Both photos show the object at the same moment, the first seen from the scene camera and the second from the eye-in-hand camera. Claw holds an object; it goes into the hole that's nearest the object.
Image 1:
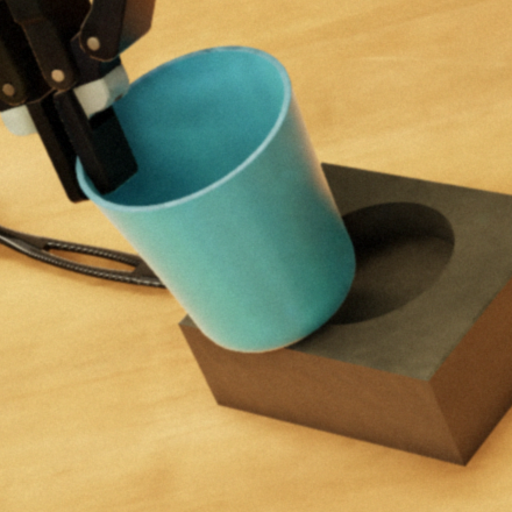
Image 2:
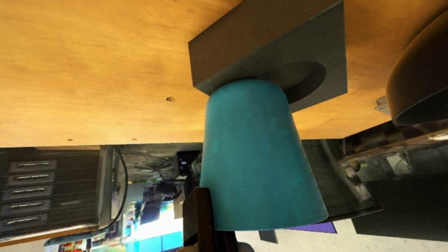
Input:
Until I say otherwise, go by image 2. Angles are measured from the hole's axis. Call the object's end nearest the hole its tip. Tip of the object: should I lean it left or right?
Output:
Left.
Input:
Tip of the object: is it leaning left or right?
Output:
Right.
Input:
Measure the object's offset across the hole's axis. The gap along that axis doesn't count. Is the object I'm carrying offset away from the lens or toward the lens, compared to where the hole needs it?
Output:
It's offset toward the lens.
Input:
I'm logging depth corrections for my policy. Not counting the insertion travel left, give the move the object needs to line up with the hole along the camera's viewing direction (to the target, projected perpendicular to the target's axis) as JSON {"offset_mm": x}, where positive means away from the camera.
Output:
{"offset_mm": 11.0}
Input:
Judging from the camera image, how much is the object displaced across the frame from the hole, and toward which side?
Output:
29.8 mm toward the left
